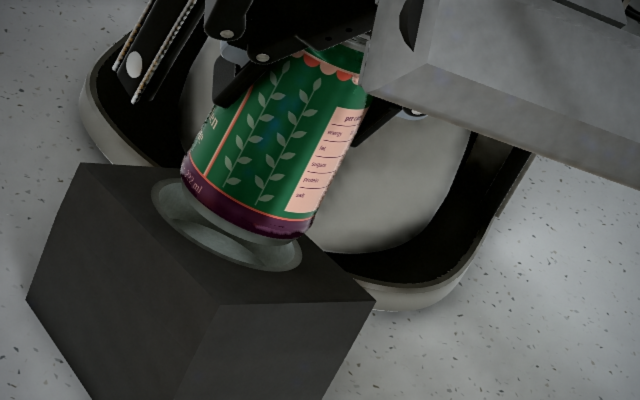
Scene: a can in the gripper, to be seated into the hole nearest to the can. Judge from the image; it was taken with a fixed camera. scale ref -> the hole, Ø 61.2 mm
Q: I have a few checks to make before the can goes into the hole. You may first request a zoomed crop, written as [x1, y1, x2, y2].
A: [40, 0, 380, 340]
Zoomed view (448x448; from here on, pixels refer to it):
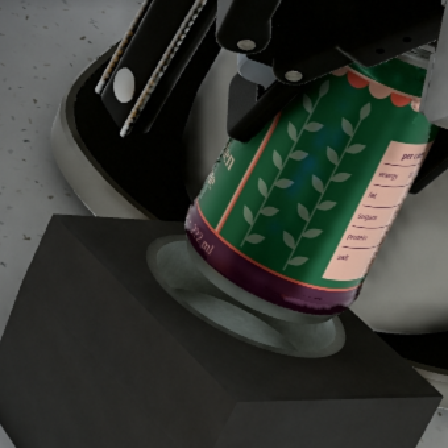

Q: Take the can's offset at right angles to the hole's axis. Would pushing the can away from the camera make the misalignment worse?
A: No

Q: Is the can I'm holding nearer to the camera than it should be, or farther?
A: It's nearer than it should be.

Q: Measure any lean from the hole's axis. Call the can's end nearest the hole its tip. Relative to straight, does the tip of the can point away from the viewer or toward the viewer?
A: away

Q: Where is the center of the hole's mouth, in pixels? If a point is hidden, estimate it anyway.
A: (246, 294)

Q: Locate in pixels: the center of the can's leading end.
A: (262, 275)

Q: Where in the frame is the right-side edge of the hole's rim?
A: (334, 338)

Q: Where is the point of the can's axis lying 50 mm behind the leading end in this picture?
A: (332, 140)

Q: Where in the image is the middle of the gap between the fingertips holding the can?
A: (316, 146)

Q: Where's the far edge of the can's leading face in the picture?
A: (276, 245)

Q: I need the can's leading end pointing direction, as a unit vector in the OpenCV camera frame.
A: [-0.44, 0.81, 0.38]

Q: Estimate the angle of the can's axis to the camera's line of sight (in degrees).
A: 66°

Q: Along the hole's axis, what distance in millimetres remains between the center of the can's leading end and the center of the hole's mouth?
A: 10 mm

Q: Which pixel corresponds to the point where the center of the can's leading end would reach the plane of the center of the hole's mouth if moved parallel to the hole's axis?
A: (249, 301)

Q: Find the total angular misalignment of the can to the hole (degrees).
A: 2°
